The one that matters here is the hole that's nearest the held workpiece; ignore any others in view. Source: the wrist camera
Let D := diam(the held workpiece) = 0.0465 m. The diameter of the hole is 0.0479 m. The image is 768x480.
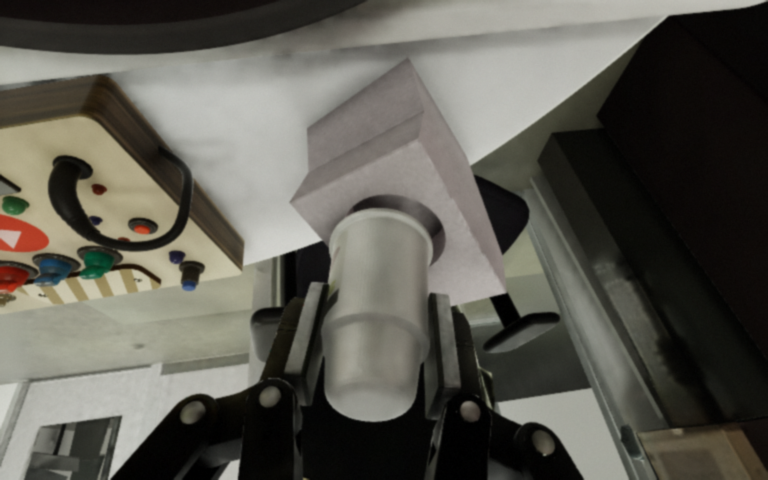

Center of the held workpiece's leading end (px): [381, 249]
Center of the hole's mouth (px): [393, 238]
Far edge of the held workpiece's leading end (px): [373, 284]
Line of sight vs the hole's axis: 42 degrees
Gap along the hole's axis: 6.2 mm
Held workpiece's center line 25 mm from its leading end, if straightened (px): [370, 291]
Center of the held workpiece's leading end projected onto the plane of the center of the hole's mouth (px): [383, 240]
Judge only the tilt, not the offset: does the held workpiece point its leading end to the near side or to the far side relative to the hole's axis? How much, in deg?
2 degrees to the far side
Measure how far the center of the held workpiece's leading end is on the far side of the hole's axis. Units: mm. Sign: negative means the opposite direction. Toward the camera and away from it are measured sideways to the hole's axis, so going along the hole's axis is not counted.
2.9
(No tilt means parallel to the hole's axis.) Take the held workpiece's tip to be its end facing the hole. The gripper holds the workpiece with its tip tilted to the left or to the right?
The tip is tilted to the left.
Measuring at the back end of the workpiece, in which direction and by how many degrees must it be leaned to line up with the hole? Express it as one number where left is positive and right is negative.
+7°
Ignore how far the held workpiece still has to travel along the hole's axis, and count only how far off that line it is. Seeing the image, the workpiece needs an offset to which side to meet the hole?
The right
